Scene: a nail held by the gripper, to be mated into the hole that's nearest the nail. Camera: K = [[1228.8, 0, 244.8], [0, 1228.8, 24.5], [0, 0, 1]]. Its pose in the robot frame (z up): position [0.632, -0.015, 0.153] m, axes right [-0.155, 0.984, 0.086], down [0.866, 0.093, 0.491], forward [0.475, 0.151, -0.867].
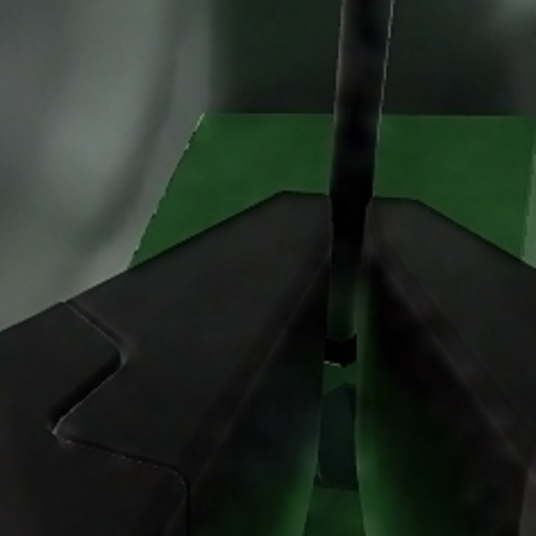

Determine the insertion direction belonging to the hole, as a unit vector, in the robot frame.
[0.95, 0.33, 0.00]
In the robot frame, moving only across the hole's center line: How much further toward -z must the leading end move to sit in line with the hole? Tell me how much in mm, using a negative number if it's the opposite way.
-0.1
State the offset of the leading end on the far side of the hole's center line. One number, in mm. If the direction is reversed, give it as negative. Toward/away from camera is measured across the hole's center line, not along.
0.1
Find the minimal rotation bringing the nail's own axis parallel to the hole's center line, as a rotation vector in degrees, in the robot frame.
[4, -13, 9]
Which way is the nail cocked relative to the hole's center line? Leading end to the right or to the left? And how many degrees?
9° left
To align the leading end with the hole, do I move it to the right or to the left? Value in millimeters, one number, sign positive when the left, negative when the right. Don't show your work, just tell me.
-0.2
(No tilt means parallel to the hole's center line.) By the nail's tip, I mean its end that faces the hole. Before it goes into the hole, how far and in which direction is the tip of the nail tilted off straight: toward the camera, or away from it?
13° away from the camera
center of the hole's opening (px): (358, 435)
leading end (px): (337, 336)
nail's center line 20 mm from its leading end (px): (351, 183)
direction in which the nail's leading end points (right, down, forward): [0.00, 0.73, 0.68]
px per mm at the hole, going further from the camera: 8.9
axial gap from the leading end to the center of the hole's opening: 12.2 mm
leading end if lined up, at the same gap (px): (340, 336)
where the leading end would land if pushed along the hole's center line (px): (356, 434)
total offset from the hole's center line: 0.2 mm
